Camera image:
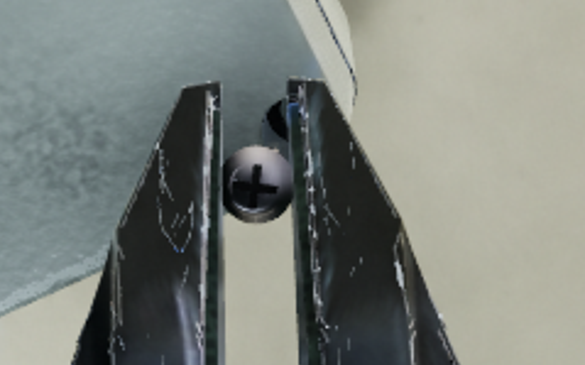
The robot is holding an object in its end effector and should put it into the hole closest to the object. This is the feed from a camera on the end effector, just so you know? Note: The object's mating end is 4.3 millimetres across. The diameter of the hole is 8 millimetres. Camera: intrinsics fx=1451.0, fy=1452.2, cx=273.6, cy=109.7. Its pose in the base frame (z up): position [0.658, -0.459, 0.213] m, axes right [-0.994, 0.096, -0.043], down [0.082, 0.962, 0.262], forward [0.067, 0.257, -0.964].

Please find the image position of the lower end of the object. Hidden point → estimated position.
(267,166)
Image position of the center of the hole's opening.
(298,132)
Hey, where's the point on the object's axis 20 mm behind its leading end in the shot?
(257,183)
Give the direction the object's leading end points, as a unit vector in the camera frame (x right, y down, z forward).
[0.05, -0.04, 1.00]
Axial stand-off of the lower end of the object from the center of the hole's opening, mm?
2.3 mm
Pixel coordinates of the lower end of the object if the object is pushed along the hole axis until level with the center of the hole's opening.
(268,159)
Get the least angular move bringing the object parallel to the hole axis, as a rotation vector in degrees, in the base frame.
[-13, 1, 0]
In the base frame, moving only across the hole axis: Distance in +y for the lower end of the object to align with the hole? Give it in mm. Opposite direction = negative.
-2.9
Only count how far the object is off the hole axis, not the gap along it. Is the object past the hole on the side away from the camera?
Yes
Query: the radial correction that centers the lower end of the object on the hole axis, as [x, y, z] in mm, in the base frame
[-3.5, -2.9, 0.0]
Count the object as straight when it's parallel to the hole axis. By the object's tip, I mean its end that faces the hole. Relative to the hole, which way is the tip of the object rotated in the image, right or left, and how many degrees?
Right, 2 degrees
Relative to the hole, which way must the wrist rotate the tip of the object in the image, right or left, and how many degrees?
Left, 2 degrees
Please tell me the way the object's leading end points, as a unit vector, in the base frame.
[0.02, 0.22, -0.98]
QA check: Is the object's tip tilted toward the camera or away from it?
The tip is tilted 13° away from the camera.
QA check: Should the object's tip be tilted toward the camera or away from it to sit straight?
The tip should be tilted 13° toward the camera.
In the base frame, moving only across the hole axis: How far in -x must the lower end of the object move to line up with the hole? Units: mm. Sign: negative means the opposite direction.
3.5
